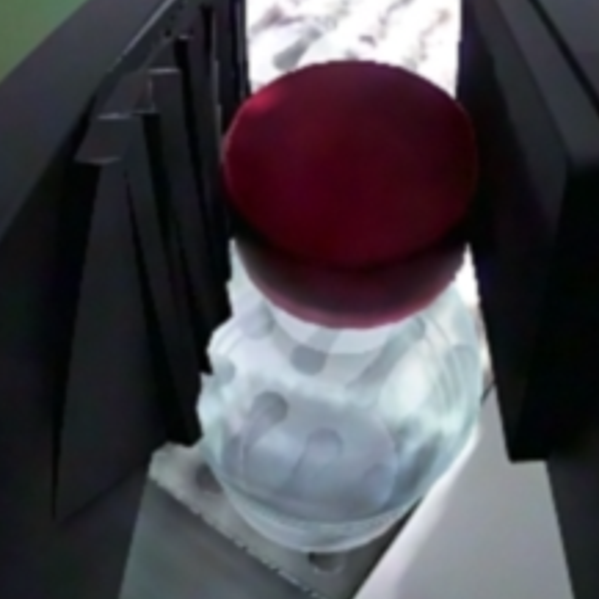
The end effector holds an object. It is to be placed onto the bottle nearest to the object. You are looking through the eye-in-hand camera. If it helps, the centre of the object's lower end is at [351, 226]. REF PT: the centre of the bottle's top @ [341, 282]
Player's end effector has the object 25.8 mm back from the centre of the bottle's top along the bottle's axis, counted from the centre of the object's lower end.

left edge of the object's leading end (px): [237, 215]
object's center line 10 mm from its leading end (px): [351, 173]
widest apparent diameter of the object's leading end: 233 px
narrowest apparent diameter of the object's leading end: 197 px
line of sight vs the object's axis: 31°
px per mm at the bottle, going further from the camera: 6.3
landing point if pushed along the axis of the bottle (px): [340, 317]
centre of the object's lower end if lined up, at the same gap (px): [353, 184]
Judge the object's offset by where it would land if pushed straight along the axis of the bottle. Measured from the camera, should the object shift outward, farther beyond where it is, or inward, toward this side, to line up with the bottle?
Outward
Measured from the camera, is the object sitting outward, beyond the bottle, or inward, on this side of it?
Inward
